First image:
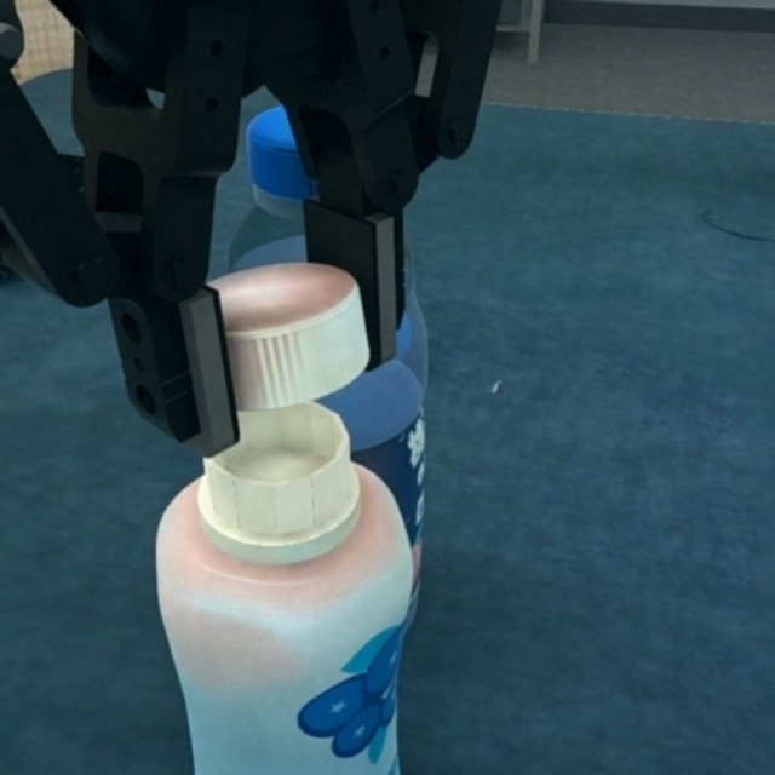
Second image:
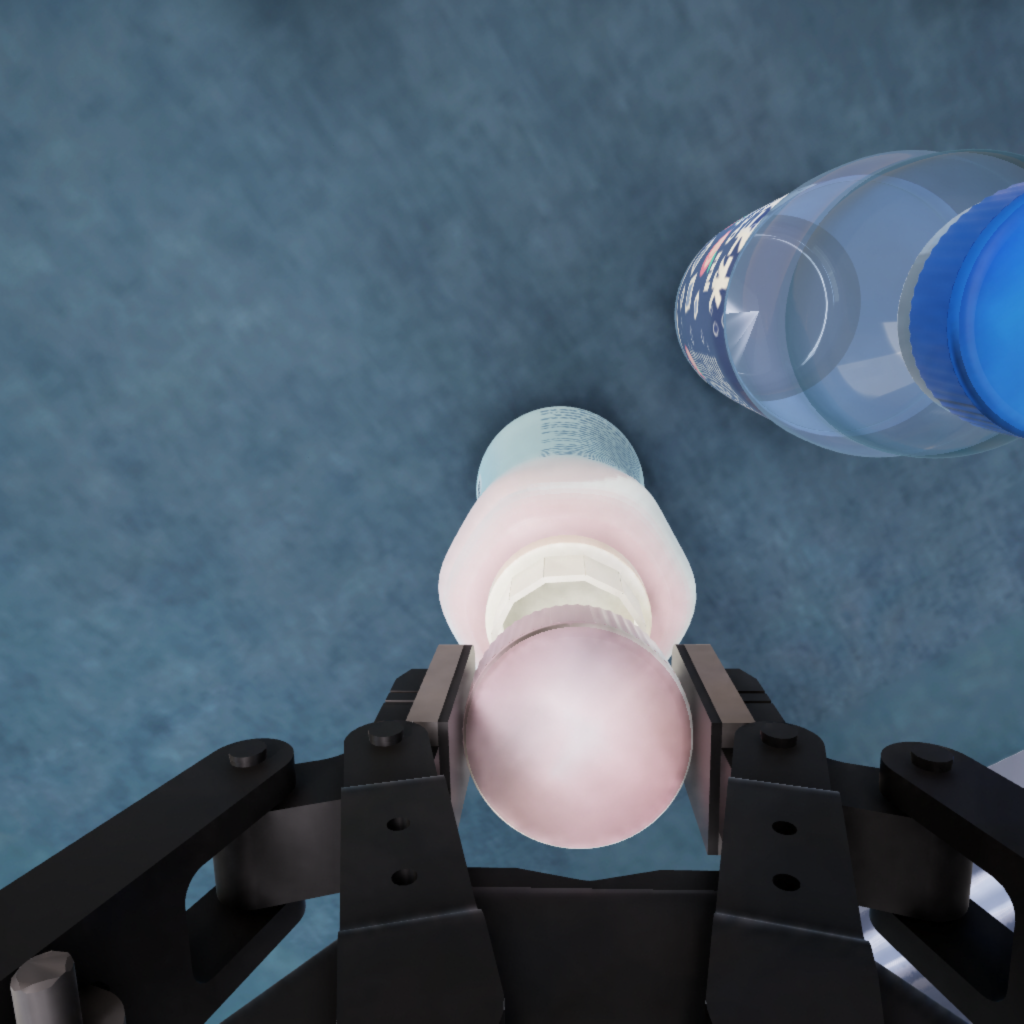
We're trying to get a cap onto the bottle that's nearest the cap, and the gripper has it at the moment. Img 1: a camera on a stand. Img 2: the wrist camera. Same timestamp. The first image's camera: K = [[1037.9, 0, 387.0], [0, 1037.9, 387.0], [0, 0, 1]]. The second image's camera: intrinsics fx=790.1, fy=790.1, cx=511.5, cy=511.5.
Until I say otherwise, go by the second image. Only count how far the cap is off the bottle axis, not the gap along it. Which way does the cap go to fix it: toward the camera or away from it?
Toward the camera, 2.9 mm.

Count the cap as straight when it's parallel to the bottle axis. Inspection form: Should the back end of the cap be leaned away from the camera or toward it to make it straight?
The back end should be leaned 11.4° away from the camera.

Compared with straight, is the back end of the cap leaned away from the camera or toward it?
Toward the camera

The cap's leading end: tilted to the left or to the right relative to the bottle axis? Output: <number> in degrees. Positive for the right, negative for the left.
-1.1

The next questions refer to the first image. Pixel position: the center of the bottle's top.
[275, 438]

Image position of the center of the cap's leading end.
[279, 369]

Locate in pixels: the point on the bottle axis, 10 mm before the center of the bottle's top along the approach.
[272, 404]

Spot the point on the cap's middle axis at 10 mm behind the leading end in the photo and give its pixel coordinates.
[271, 327]

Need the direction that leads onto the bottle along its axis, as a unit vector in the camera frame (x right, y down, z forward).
[0.00, 0.82, 0.57]

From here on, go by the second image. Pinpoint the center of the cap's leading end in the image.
[573, 707]

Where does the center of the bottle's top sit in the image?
[569, 648]

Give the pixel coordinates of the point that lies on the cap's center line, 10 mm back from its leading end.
[575, 724]

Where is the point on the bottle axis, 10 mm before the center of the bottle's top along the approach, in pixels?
[570, 668]

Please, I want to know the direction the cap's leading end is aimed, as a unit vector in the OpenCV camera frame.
[0.05, -0.05, 1.00]

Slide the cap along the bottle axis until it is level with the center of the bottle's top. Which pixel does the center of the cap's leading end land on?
[571, 661]

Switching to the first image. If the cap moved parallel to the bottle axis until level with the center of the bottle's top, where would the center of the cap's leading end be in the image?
[285, 443]
